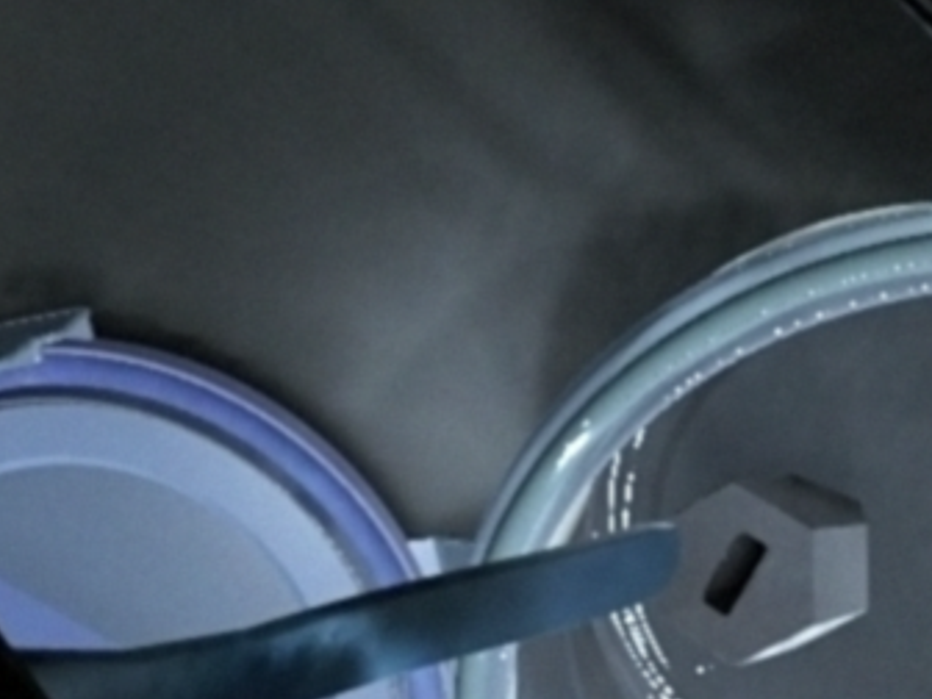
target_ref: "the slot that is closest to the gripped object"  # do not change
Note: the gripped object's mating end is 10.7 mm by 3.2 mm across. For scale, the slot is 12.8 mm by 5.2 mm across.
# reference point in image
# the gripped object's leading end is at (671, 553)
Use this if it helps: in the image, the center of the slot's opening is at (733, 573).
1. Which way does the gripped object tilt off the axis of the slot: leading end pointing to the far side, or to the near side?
Near side

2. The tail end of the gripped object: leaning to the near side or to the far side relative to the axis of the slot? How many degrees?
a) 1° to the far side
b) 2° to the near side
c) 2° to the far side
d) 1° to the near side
c

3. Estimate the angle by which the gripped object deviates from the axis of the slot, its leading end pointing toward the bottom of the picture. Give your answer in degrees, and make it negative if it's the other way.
-3

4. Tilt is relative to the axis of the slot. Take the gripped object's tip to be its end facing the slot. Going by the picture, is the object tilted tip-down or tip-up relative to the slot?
tip-up

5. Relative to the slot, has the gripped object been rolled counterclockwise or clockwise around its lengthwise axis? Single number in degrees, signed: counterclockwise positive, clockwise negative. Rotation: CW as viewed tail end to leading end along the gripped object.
15

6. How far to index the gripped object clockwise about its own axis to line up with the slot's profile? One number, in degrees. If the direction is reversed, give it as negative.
15

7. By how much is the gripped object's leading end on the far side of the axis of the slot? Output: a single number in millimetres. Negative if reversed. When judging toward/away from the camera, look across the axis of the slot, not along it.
0.5

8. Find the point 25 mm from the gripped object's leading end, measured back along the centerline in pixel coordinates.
(597, 574)

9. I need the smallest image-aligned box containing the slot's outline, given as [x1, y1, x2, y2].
[703, 533, 766, 614]

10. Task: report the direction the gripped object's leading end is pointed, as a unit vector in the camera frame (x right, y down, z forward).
[0.56, 0.01, 0.83]

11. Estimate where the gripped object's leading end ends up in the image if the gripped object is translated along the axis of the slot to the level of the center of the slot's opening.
(725, 547)
